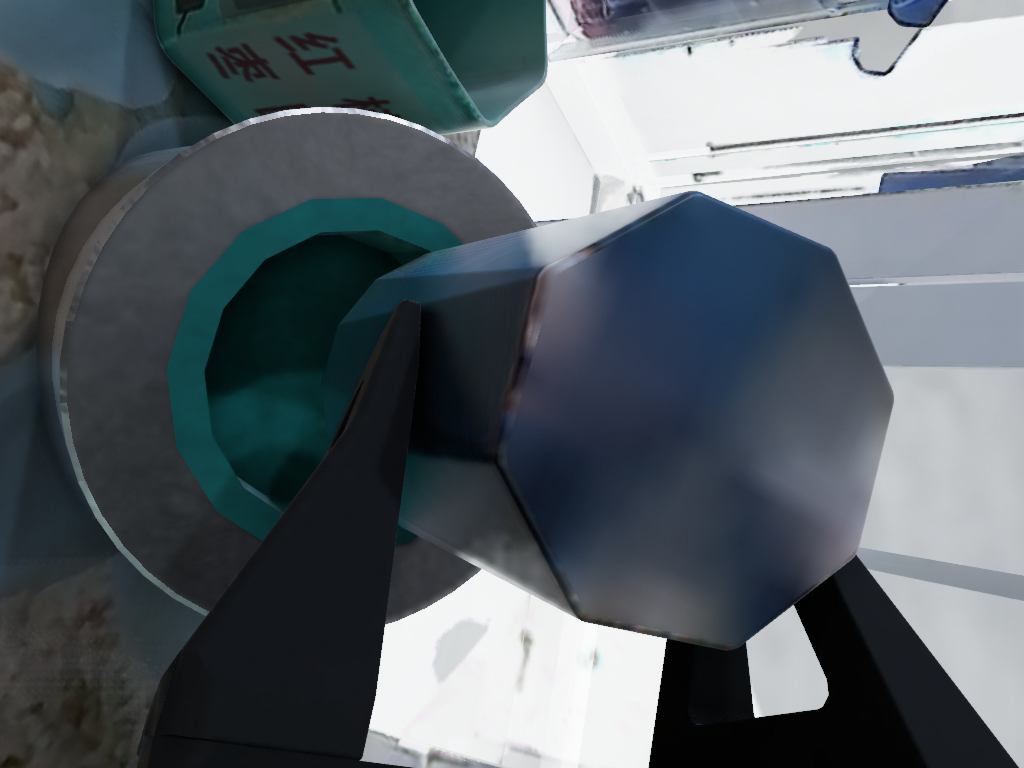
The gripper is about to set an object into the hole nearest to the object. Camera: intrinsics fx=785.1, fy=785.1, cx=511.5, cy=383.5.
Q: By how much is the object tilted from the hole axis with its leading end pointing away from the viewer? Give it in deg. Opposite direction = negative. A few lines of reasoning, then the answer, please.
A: If it were straight, the object would be seen about 30° from end-on
It's seen about 17° from end-on
Its back end leans 30 - 17 = 13° toward the viewer, so its leading end points away from the viewer
Answer: 13

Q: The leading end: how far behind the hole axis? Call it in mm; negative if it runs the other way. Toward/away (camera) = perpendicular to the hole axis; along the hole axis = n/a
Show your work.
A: Leading end at [467, 394], hole at [362, 381]
Gap along the axis ≈ 11.4 mm
Pushed straight in, it lands at [448, 389]
Its miss has a component of 84.4 px away from the viewer
Scale that way ≈ 3.31 px/mm
Offset = 84.4 / 3.31 = 25.5 mm
Answer: 25.5
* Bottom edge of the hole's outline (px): [319, 527]
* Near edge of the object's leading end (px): [325, 353]
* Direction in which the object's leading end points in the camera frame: [-0.34, -0.02, 0.94]
